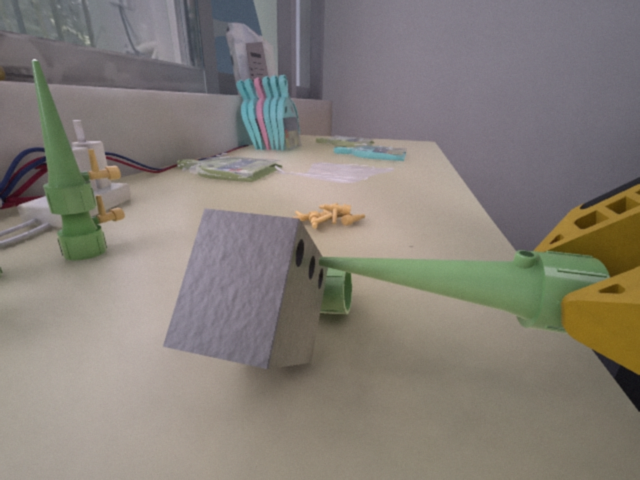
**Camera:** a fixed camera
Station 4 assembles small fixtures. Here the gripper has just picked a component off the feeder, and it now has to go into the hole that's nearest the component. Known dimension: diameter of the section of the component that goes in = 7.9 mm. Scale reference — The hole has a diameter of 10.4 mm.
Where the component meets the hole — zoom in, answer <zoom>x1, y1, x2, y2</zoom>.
<zoom>280, 200, 380, 300</zoom>
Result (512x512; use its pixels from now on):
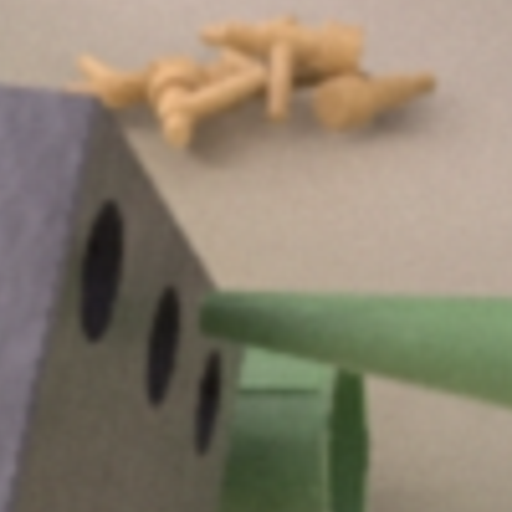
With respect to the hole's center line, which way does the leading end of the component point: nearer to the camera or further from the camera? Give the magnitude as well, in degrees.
0°
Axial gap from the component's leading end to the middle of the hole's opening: 1.4 mm
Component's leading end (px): [193, 310]
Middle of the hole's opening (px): [163, 346]
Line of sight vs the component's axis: 78°
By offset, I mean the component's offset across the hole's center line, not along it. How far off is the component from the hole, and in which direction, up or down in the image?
3.3 mm up
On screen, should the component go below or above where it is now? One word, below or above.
below
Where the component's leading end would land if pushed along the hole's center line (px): [177, 308]
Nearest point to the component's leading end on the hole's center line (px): [179, 348]
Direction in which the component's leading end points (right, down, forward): [-0.97, -0.12, 0.22]
